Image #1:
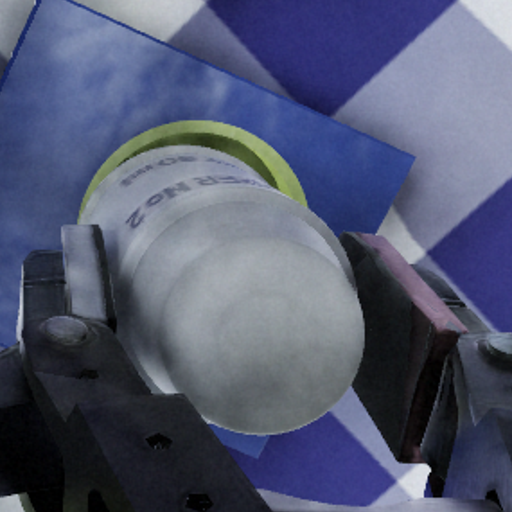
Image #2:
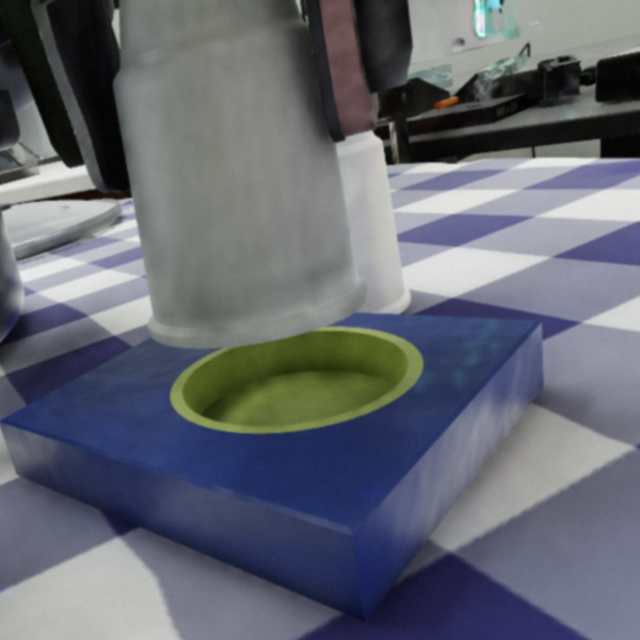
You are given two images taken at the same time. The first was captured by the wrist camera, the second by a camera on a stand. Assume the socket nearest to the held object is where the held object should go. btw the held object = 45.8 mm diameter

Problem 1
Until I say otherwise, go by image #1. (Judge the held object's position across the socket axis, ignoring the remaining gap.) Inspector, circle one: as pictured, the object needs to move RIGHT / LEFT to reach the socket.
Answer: Right
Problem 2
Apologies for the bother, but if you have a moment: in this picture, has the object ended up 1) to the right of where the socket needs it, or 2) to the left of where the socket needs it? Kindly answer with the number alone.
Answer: 2
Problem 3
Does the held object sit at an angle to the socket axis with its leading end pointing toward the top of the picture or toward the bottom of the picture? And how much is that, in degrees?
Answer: Down, 3°
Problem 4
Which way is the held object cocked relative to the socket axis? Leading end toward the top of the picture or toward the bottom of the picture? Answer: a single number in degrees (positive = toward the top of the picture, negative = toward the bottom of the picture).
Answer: -3
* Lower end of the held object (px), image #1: [181, 251]
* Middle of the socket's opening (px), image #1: [193, 236]
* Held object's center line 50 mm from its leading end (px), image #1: [234, 307]
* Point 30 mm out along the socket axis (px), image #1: [220, 269]
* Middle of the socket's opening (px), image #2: [289, 372]
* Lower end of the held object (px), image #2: [255, 312]
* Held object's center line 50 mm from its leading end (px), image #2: [212, 62]
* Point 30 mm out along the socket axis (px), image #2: [266, 237]
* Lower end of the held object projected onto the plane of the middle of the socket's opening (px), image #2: [266, 374]
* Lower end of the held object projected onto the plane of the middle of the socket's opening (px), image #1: [170, 236]
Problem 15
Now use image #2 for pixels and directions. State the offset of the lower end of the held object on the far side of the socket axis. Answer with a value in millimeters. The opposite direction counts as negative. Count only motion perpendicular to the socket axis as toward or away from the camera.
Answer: 1
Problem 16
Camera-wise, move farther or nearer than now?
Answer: Nearer
